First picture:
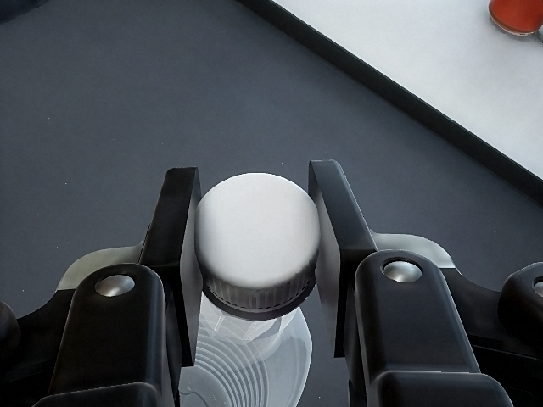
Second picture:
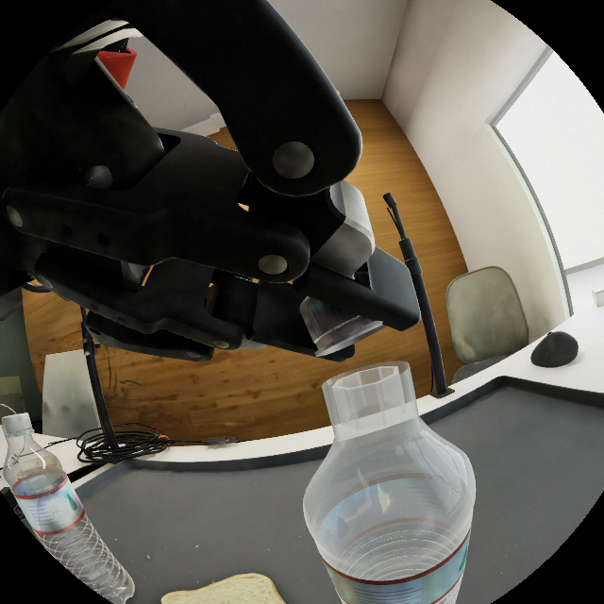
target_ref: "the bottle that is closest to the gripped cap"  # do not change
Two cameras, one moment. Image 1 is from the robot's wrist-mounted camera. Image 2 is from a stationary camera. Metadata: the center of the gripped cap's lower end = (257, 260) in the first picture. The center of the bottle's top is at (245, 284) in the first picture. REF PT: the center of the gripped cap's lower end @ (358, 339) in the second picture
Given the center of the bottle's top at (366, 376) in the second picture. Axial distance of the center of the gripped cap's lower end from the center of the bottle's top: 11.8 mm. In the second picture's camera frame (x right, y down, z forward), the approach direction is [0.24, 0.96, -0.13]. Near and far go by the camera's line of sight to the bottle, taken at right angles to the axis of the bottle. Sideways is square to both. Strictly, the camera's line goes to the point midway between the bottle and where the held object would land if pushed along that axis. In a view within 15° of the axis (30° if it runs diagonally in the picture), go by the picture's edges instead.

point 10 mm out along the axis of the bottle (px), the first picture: (254, 265)
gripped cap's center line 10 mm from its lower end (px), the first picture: (256, 239)
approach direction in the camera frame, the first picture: [-0.24, 0.53, 0.81]
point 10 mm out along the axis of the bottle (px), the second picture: (358, 345)
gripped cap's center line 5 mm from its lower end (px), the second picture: (351, 324)
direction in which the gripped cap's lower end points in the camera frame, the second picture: [0.39, 0.87, -0.29]
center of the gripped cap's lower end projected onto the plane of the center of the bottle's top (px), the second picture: (367, 376)
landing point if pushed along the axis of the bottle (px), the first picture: (246, 282)
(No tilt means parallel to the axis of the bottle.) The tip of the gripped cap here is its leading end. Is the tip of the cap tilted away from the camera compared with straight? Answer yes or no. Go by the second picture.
no
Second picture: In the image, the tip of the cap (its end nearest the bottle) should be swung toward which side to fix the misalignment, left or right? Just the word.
left
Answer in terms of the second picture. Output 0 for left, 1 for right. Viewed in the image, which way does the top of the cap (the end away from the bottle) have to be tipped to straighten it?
1
